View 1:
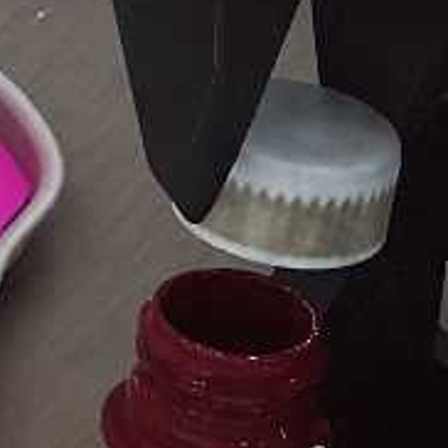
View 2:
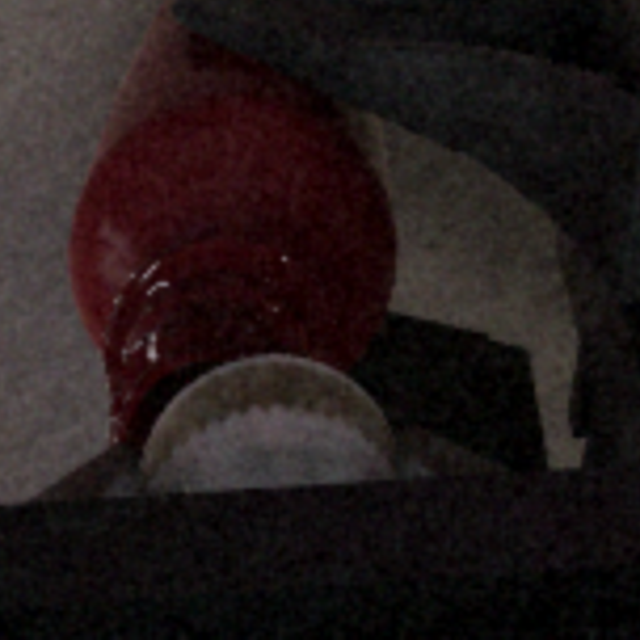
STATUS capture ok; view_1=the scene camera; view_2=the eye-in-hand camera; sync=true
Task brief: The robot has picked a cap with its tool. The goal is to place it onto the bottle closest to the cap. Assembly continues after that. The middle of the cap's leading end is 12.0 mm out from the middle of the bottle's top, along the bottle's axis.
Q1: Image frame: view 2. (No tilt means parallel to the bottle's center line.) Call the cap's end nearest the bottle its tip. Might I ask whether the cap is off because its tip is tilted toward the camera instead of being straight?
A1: No
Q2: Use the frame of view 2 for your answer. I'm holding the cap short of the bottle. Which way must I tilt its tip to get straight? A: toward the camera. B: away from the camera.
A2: A
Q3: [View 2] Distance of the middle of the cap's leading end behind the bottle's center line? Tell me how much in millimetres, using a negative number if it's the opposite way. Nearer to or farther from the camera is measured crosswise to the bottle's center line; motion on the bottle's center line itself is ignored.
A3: -4
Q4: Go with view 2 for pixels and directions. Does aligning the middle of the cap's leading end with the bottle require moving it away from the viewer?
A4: Yes
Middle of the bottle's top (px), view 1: (236, 312)
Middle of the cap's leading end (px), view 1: (277, 217)
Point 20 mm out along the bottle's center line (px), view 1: (257, 189)
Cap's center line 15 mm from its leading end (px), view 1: (297, 122)
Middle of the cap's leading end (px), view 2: (269, 480)
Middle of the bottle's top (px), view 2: (213, 442)
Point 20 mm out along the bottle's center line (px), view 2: (201, 558)
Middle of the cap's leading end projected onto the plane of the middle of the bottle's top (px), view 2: (271, 416)
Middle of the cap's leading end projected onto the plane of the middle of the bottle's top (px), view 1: (265, 290)
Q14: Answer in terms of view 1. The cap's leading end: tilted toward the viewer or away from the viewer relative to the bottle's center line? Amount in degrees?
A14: Toward, 3°
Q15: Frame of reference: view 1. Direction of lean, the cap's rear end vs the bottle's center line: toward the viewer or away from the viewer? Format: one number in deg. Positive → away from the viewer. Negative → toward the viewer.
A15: +3
